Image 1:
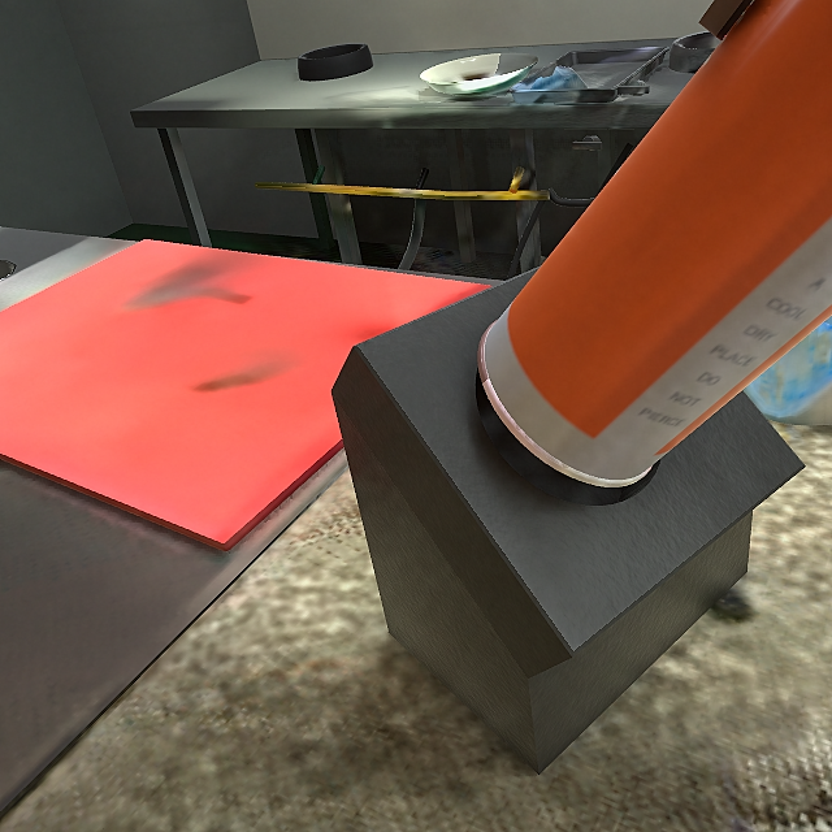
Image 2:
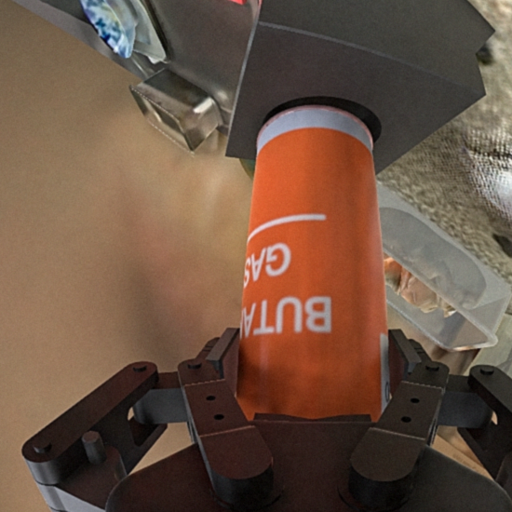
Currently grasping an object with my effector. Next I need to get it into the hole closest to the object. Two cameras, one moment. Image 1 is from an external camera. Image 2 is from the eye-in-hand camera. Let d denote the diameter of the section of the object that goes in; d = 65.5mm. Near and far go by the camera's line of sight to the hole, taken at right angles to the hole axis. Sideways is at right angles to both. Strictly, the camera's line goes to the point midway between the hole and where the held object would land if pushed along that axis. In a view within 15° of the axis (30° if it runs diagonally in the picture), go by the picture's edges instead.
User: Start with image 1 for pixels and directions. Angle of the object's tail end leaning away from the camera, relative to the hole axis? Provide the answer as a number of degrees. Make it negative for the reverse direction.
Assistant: 14

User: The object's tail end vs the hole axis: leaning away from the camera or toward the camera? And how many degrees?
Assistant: away, 14 deg

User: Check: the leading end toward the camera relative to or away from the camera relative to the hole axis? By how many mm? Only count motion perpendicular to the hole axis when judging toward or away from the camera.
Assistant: toward, 5.5 mm

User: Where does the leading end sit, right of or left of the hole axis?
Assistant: left

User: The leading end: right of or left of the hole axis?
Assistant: left
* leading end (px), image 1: [566, 398]
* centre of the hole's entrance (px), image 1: [572, 408]
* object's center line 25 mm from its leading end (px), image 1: [617, 346]
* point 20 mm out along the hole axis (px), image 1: [604, 376]
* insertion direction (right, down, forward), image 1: [-0.33, 0.47, 0.82]
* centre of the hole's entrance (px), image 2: [322, 130]
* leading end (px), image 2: [314, 146]
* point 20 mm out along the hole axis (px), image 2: [321, 162]
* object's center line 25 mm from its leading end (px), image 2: [314, 181]
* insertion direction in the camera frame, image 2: [0.04, -0.98, 0.18]
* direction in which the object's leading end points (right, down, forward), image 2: [0.02, -0.91, 0.41]
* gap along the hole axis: 7.6 mm
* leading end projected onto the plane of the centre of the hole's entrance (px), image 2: [314, 135]
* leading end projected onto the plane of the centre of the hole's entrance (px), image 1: [555, 410]

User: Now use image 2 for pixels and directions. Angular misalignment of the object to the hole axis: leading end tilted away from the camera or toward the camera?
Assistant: away

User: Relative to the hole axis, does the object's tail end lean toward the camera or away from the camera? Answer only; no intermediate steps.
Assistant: toward

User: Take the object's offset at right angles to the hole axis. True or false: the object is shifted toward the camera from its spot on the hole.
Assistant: False

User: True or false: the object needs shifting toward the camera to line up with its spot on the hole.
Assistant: True
